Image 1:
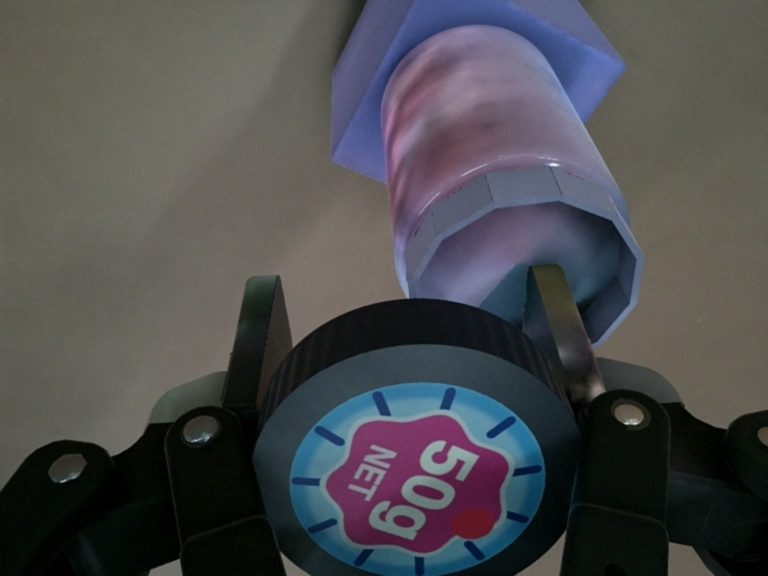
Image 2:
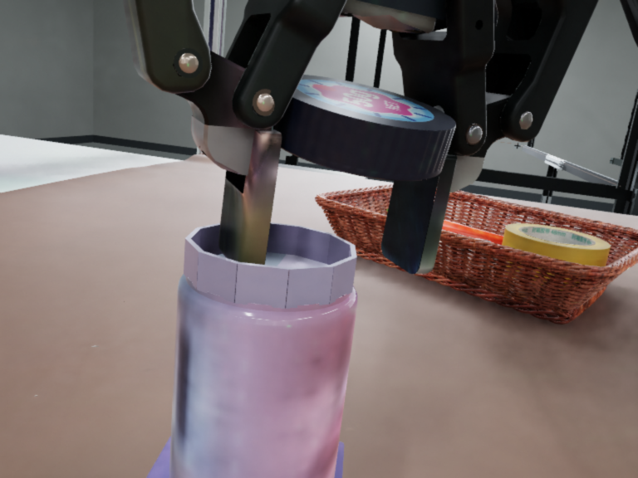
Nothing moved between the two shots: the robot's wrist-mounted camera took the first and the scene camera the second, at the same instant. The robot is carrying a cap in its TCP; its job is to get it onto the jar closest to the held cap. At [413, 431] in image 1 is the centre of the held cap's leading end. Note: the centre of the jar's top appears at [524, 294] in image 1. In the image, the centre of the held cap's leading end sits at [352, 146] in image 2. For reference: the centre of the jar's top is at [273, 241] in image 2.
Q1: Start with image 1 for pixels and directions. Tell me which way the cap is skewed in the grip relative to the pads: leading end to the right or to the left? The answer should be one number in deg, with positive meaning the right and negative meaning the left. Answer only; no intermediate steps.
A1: -1
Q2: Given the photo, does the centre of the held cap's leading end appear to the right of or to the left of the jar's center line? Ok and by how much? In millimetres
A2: Left, 24.4 mm
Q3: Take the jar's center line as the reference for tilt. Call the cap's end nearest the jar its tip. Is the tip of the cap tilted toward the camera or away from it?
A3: away
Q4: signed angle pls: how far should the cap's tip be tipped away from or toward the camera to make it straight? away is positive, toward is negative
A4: -13°
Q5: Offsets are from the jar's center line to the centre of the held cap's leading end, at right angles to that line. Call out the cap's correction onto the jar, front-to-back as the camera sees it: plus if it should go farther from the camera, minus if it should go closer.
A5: -2.0 mm
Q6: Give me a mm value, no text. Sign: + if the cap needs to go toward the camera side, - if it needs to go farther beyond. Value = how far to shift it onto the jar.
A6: 2.0
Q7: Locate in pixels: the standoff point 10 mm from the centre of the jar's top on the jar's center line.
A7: [535, 330]
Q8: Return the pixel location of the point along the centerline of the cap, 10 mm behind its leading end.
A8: [417, 471]
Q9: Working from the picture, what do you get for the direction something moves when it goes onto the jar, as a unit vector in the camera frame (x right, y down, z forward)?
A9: [-0.05, -0.64, 0.76]
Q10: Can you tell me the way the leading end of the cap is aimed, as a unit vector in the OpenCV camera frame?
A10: [-0.02, -0.46, 0.89]
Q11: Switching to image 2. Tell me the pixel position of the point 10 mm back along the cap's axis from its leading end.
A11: [360, 111]
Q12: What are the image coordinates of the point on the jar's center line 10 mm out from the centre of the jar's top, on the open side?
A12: [277, 205]
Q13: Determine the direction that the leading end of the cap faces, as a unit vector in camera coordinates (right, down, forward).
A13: [-0.21, 0.88, 0.43]
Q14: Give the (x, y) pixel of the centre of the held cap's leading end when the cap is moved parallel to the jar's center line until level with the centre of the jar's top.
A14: [341, 234]
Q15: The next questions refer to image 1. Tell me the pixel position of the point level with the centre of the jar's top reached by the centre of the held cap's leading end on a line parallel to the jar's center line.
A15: [402, 326]
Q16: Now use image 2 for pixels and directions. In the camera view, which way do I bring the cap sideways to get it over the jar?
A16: To the left
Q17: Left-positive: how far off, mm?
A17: -18.7 mm
